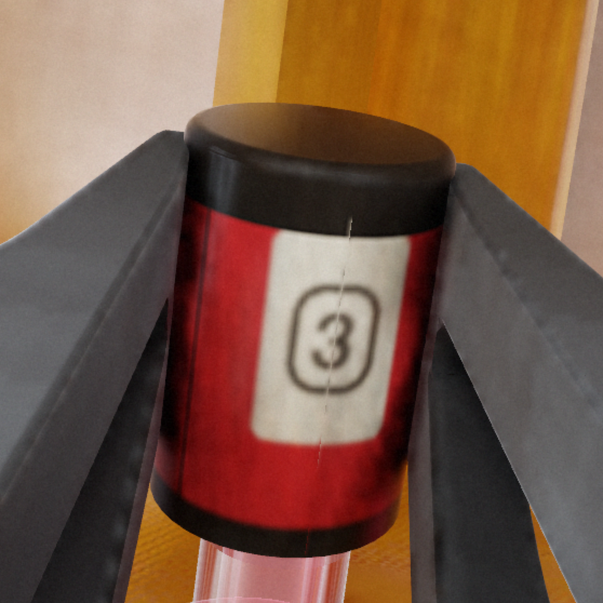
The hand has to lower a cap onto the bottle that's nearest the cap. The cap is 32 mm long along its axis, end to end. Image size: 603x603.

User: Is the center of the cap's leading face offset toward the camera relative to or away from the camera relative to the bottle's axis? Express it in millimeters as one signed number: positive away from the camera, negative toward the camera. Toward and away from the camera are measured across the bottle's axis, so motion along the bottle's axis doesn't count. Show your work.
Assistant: Bottom at x=276, y=487, bottle at x=277, y=532
Gap along the axis ≈ 3.9 mm
Pushed straight on, it lands at x=270, y=530
Its miss has a component of 0.9 px away from the camera
Scale that way ≈ 5.24 px/mm
Offset = 0.9 / 5.24 = 0.2 mm
Final answer: 0.2
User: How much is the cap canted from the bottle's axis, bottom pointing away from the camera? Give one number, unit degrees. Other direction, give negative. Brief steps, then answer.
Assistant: If it were straight, the cap would be seen about 66° from end-on
It's seen about 61° from end-on
Its top leans 66 - 61 = 5° toward the camera, so its bottom points away from the camera
Final answer: 5
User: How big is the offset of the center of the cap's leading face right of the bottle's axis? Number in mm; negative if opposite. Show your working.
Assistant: Bottom at x=276, y=487, bottle at x=277, y=532
Gap along the axis ≈ 3.9 mm
Pushed straight on, it lands at x=270, y=530
Its miss has a component of 7.1 px left
Scale that way ≈ 11.55 px/mm
Offset = 7.1 / 11.55 = 0.6 mm
Final answer: -0.6
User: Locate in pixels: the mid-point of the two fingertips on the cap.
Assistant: x=309, y=208
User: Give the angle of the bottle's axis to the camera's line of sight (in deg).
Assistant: 64 degrees
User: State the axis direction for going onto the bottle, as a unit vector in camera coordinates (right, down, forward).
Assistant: [-0.13, 0.98, 0.13]
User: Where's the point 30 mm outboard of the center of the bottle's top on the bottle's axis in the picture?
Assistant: x=322, y=193
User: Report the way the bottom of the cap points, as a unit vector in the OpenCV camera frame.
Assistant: [-0.13, 0.97, 0.21]
